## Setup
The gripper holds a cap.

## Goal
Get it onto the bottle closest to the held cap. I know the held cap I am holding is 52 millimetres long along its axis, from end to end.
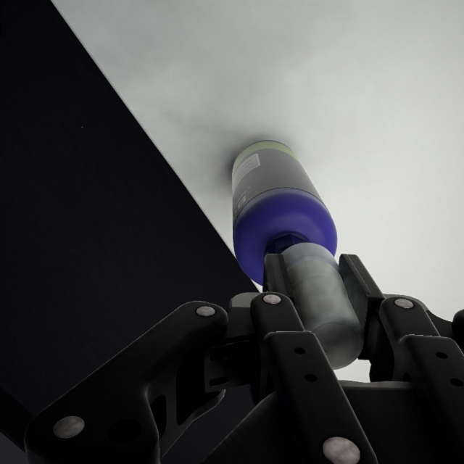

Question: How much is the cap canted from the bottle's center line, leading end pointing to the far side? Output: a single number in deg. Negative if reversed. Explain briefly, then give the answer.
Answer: If it were straight, the cap would be seen about 29° from end-on
It's seen about 26° from end-on
Its rear end leans 29 - 26 = 3° to the near side, so its leading end points to the far side
=> 3
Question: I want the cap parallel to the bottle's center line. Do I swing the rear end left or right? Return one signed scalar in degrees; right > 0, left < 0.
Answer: -1
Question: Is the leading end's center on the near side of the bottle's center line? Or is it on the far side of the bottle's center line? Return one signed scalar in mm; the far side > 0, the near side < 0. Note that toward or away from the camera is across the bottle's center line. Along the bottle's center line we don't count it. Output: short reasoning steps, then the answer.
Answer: Leading end at [304, 272], bottle at [291, 265]
Gap along the axis ≈ 15.4 mm
Pushed straight on, it lands at [299, 255]
Its miss has a component of 7.2 px to the near side
Scale that way ≈ 2.11 px/mm
Offset = 7.2 / 2.11 = 3.4 mm
=> -3.4
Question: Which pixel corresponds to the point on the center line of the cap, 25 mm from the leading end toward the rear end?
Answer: [316, 301]
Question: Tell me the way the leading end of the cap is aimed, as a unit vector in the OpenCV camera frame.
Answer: [0.00, -0.32, 0.95]
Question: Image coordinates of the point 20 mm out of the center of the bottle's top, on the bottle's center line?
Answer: [297, 288]
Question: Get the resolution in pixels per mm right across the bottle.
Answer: 2.4
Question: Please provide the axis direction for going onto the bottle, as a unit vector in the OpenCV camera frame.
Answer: [0.00, -0.38, 0.93]
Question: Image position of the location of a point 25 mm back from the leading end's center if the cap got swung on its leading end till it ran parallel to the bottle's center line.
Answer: [315, 305]
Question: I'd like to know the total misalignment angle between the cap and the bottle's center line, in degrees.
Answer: 3
